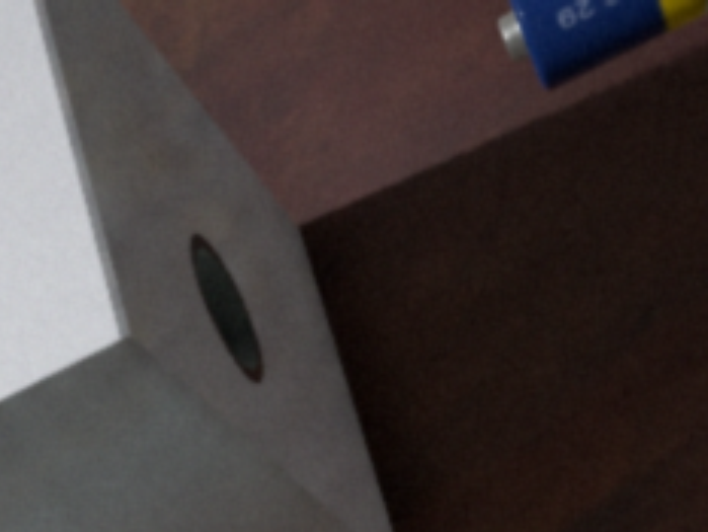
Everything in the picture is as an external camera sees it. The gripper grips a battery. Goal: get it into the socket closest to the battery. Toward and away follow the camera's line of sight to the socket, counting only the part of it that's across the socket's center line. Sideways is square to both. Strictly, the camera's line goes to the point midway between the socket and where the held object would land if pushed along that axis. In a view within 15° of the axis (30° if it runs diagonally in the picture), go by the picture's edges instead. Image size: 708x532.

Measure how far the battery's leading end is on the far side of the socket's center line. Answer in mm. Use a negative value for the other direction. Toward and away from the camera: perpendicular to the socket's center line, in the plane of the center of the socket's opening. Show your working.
Leading end at [505, 42], socket at [227, 309]
Gap along the axis ≈ 28.4 mm
Pushed straight in, it lands at [196, 207]
Its miss has a component of 13.1 px away from the camera
Scale that way ≈ 2.54 px/mm
Offset = 13.1 / 2.54 = 5.2 mm
So: 5.2
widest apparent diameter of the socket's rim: 131 px
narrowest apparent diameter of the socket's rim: 30 px
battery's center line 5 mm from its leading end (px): [566, 10]
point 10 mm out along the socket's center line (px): [332, 256]
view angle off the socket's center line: 77 deg
